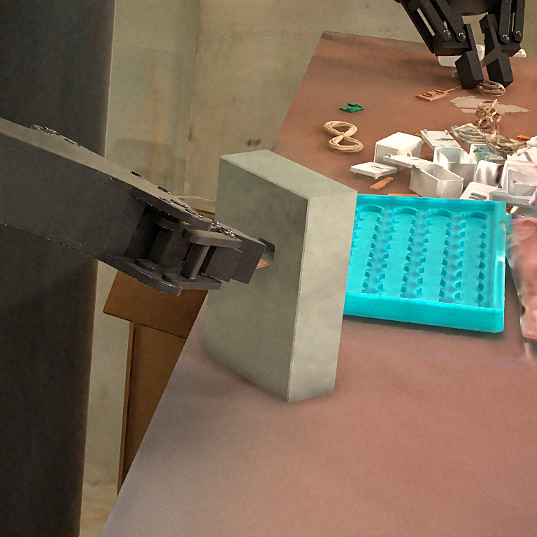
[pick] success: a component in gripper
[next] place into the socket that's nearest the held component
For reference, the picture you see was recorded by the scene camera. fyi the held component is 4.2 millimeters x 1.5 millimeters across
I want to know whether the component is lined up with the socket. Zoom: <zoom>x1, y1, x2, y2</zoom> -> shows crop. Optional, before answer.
<zoom>200, 210, 300, 310</zoom>
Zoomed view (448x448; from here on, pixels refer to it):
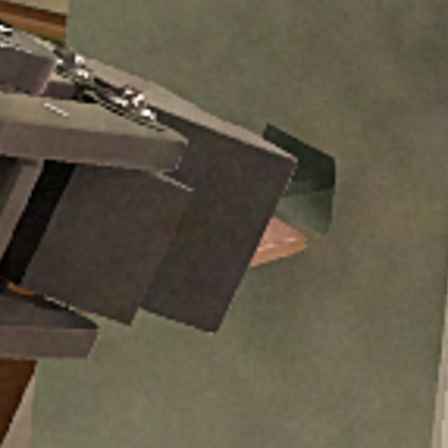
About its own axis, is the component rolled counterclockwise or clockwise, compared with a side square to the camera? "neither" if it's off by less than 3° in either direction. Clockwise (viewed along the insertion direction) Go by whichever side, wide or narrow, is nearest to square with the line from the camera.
Clockwise
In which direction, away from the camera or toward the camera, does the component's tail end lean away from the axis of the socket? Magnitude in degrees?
Away, 3°
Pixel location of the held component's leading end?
(290, 233)
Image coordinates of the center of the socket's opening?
(296, 179)
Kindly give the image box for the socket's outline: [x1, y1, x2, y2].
[256, 121, 337, 237]
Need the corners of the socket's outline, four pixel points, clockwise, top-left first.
(264, 121), (337, 159), (329, 237), (256, 199)
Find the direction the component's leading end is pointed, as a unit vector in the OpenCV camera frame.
[0.79, -0.23, 0.57]
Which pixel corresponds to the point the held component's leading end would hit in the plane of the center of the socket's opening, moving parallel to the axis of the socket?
(304, 231)
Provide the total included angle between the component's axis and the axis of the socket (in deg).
5°
